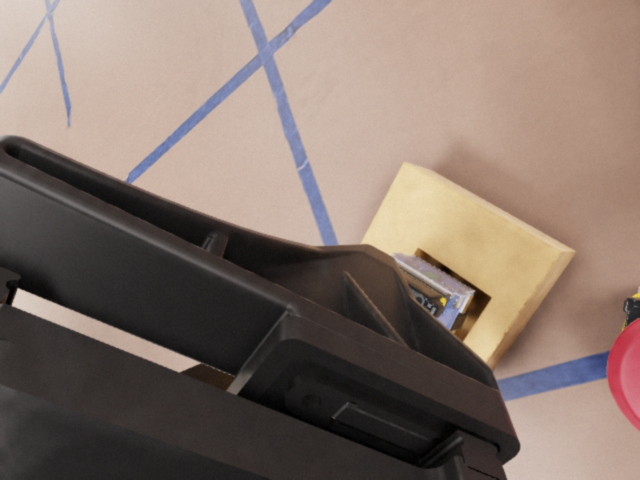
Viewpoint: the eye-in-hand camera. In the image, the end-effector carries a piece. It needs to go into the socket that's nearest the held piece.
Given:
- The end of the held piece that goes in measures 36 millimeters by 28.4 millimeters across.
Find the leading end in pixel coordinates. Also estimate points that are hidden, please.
[431, 300]
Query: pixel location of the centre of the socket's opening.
[435, 300]
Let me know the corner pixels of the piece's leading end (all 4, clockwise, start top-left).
[414, 253], [479, 292], [450, 349], [390, 307]
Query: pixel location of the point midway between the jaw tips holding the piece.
[343, 293]
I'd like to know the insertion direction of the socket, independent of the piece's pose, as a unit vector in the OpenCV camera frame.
[0.60, 0.02, 0.80]
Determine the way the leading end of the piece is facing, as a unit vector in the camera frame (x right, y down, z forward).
[0.66, 0.02, 0.75]
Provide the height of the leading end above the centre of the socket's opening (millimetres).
2.0
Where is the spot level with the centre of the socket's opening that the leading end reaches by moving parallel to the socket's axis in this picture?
[433, 299]
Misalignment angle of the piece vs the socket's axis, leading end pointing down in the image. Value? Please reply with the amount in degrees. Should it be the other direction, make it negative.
1.4
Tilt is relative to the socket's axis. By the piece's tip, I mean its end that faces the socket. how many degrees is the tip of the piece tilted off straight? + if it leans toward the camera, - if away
+4.1°
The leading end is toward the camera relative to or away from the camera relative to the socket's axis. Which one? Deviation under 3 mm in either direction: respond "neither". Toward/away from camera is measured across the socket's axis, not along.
neither
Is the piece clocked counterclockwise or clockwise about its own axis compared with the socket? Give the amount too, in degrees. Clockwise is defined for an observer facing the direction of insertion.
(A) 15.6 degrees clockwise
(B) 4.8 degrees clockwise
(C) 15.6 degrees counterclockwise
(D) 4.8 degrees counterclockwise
D
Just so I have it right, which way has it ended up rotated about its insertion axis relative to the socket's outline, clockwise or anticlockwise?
Anticlockwise
